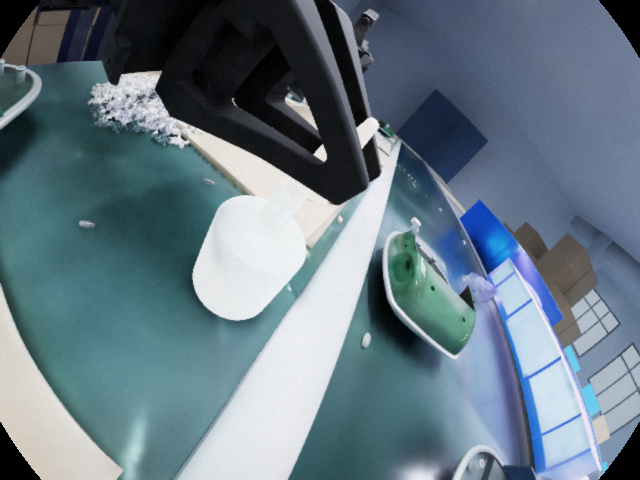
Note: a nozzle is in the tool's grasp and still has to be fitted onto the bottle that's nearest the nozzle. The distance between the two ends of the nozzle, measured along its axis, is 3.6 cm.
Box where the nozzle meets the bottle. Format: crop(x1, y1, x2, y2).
crop(230, 70, 400, 240)
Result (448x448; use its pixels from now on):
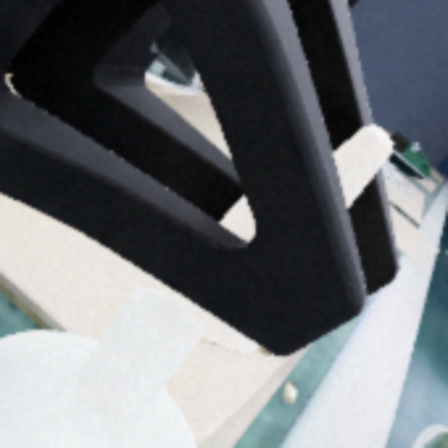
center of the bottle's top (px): (167, 314)
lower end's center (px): (219, 307)
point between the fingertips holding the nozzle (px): (346, 313)
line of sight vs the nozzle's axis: 59°
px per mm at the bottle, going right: 6.7
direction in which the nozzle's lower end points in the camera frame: [-0.61, 0.51, 0.61]
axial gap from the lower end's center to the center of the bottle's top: 4.2 mm
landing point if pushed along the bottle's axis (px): (204, 326)
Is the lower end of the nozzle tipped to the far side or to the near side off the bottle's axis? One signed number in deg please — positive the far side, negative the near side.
8
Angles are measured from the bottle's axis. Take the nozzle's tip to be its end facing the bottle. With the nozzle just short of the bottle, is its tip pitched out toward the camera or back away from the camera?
Back away from the camera
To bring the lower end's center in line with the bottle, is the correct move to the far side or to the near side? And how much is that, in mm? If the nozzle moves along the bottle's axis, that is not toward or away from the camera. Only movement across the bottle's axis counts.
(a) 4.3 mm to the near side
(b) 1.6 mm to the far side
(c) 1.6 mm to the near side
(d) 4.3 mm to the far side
a
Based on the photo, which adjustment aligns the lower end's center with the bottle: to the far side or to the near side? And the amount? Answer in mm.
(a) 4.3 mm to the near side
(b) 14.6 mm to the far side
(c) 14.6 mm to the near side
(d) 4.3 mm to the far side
a
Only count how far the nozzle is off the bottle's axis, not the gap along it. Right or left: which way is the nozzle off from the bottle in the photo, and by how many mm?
Right, 5.6 mm
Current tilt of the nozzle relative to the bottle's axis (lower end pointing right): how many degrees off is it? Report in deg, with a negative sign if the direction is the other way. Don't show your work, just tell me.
-4
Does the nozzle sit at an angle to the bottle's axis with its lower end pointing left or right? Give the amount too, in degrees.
4° left
